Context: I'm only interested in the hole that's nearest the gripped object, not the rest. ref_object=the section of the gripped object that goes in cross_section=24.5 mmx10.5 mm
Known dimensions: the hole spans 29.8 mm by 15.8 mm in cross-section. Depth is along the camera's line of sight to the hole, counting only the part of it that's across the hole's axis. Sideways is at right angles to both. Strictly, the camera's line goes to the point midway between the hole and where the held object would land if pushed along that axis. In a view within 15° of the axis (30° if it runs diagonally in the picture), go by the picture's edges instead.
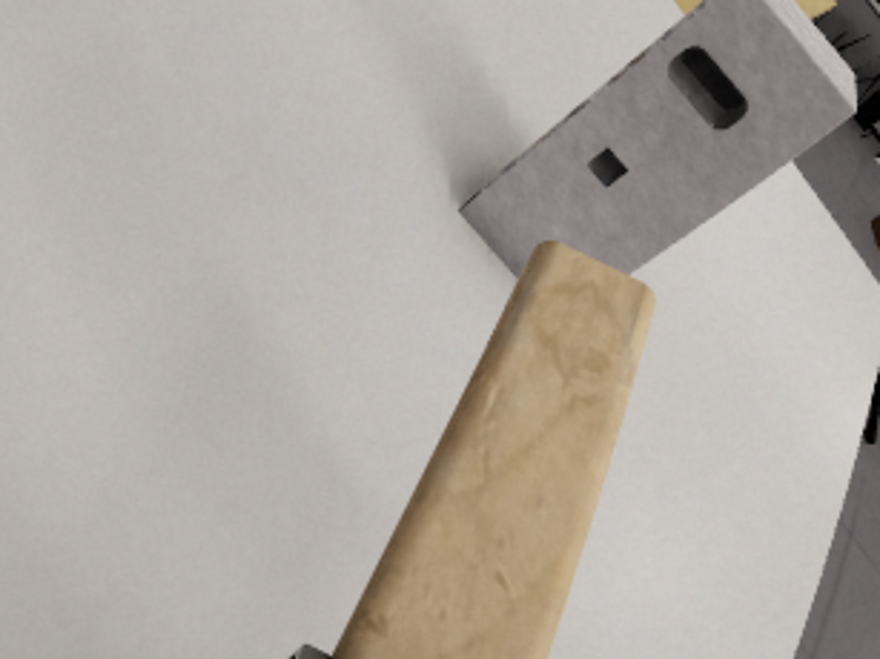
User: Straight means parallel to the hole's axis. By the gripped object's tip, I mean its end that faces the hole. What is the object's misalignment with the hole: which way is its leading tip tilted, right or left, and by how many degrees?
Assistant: Left, 7 degrees
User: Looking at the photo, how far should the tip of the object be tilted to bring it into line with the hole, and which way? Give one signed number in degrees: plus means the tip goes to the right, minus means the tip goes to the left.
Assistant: 7°
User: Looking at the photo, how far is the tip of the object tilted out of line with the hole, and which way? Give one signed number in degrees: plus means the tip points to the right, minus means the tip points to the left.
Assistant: -7°
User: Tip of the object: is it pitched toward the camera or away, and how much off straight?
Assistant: Toward, 10°
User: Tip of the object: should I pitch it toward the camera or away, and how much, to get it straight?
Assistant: Away, 10°
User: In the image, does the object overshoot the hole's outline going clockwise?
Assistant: No.
